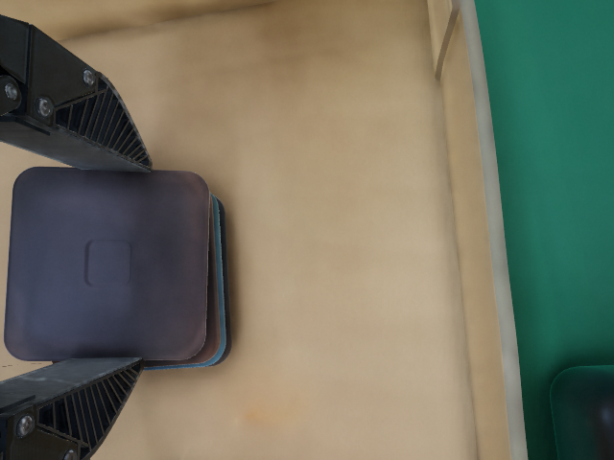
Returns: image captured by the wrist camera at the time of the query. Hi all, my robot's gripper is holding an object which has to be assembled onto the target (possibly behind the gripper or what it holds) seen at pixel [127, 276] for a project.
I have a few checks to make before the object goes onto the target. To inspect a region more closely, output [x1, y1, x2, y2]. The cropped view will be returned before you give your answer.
[0, 50, 340, 390]
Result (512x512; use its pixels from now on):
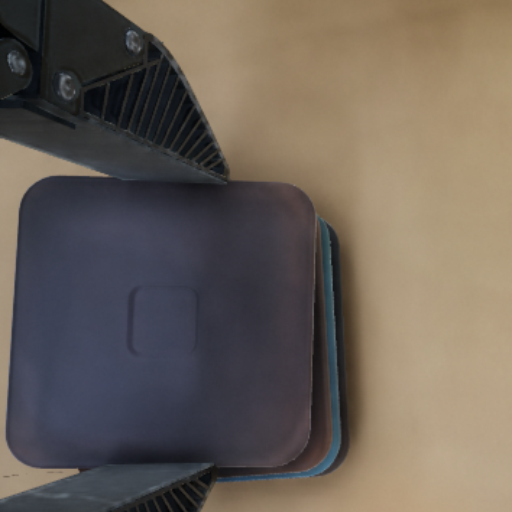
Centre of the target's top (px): (192, 341)
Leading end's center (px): (167, 320)
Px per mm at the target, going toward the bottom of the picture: 3.7
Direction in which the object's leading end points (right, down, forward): [-0.10, 0.08, 0.99]
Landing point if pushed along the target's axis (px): (192, 324)

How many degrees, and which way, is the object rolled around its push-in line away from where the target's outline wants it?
6° clockwise.

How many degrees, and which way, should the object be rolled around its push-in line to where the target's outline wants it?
6° counterclockwise.

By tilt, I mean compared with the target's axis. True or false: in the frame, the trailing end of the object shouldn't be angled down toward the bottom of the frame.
True

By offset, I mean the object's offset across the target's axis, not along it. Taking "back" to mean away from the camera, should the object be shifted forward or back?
forward

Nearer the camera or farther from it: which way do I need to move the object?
Nearer the camera.

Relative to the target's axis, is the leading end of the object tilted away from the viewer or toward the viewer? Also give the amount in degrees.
15° away

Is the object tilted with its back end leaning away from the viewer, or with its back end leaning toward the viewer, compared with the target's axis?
Toward

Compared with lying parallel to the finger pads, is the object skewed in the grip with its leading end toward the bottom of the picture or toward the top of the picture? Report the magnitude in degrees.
Can't tell exactly from this view: somewhere between 5° up and 23° down. I'd look again from closer, or from another side.
